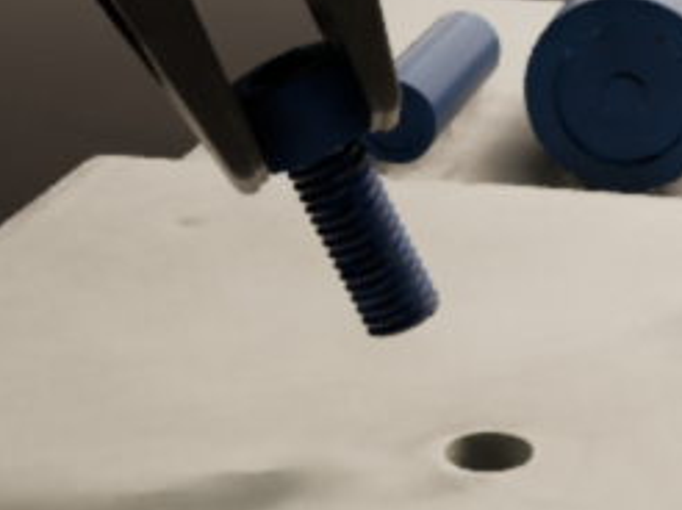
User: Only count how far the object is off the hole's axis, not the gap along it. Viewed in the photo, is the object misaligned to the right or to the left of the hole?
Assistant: Left
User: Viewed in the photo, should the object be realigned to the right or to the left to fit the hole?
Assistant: Right
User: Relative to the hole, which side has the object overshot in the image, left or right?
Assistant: Left
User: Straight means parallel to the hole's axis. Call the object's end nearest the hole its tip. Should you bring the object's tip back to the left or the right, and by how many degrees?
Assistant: The left, 24°
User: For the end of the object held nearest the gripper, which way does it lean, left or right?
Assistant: left
